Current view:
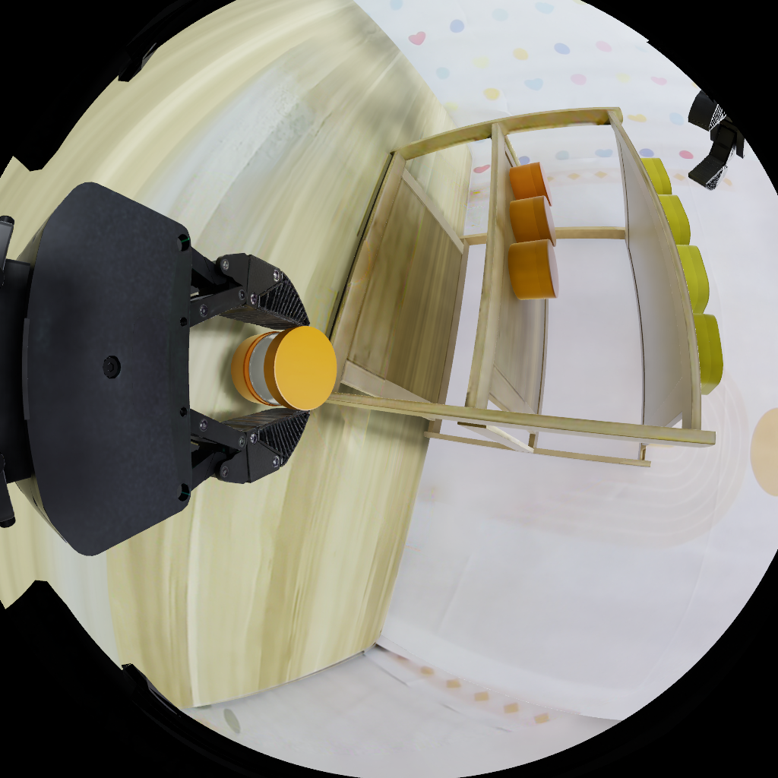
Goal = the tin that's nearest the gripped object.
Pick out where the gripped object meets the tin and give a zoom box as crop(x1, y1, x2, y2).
crop(230, 300, 360, 430)
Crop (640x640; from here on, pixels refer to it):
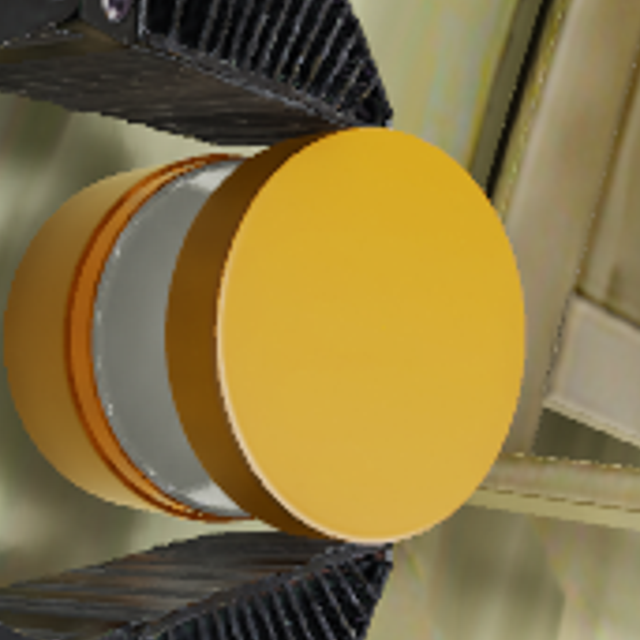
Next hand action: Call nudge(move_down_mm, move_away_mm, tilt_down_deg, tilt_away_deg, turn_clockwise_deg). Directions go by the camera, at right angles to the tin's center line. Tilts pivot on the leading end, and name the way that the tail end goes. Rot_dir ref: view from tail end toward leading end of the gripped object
nudge(0.2, -2.1, 1, -6, 0)
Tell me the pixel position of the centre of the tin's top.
(251, 338)
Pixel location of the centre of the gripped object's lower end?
(330, 336)
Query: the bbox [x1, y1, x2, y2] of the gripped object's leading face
[163, 135, 470, 535]
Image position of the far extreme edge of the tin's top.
(397, 338)
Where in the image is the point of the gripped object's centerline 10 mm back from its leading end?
(380, 335)
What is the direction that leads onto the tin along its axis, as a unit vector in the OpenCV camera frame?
[-0.78, -0.05, 0.63]
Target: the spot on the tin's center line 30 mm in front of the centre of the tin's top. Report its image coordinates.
(377, 338)
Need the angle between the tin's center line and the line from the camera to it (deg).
30.9
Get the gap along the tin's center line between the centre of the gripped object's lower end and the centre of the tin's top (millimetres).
16.5
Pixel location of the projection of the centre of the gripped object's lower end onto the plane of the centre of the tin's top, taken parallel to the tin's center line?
(264, 336)
